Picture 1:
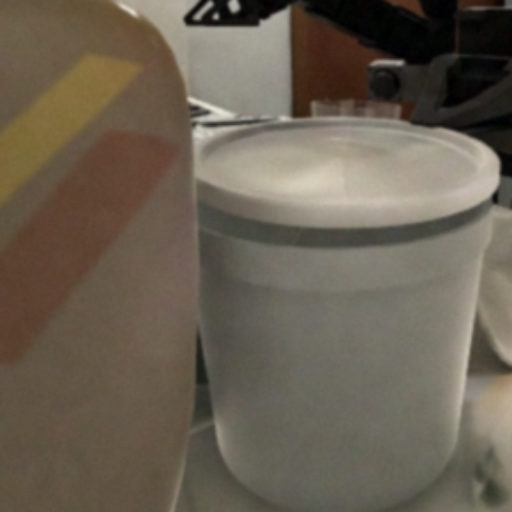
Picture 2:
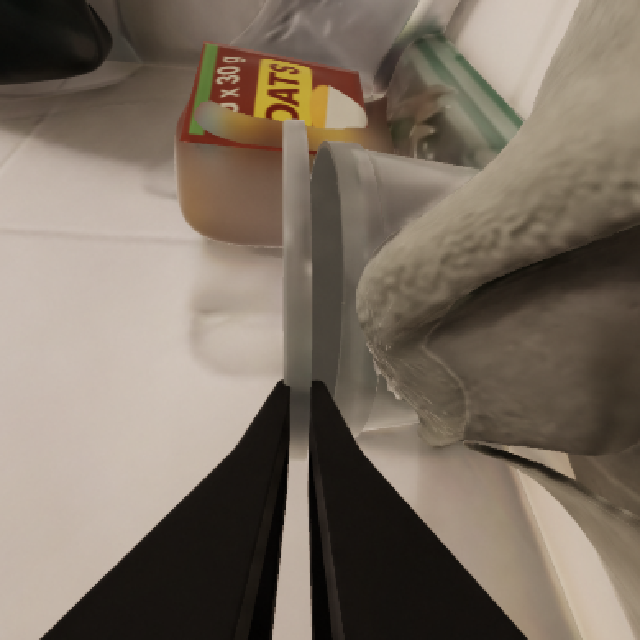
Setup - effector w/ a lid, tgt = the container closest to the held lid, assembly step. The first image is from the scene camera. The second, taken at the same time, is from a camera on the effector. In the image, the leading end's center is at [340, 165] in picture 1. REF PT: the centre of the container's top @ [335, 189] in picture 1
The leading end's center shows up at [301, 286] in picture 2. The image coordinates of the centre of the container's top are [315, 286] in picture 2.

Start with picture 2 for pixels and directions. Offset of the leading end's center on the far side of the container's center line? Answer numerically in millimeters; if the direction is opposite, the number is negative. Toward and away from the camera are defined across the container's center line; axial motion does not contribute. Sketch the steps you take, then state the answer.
Picture 2: leading end at [301, 286], container at [315, 286]
Picture 1: leading end at [340, 165], container at [335, 189]
Let g be the gap along the axis, d the offset away from picture 2's camera, and s the offset downward in picture 2
s ≈ 0.2 mm
In picture 2 it looks 5.4 mm out along the axis: 0.99 g + 0.14 d = 5.4
In picture 1 it looks 9.5 mm out along the axis: 0.96 g - 0.28 d - 0.06 s = 9.5
Solving: g = 6.9 mm, d = -10.3 mm
Answer: -10.3

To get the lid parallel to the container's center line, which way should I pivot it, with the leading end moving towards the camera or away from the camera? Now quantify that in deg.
3° away

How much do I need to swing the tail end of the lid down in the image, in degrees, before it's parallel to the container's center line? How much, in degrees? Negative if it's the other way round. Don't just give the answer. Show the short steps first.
Leading end at [301, 286]
10 mm back along its center line: [274, 286]
If it were straight, that would be at [274, 286]
The difference has a component of 0.6 px down in the image
At about 2.7 px/mm, that's 0.6 / 2.7 = 0.2 mm
Its tail end leans asin(0.2 / 10) = 1° that way, so its leading end points up in the image
Answer: -1

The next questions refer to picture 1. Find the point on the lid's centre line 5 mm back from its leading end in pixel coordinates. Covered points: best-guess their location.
[340, 152]

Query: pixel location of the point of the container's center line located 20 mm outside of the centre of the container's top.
[334, 136]

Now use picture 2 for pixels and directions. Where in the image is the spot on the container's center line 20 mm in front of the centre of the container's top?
[265, 285]

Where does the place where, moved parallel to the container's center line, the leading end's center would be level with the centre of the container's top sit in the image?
[319, 286]

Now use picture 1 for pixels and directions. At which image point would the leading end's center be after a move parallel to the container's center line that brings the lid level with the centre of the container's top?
[341, 182]

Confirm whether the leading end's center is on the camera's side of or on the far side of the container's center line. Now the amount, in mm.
Unclear from this view: probably between 4.0 mm to the far side and 14.0 mm to the far side. A closer look or another angle would help.
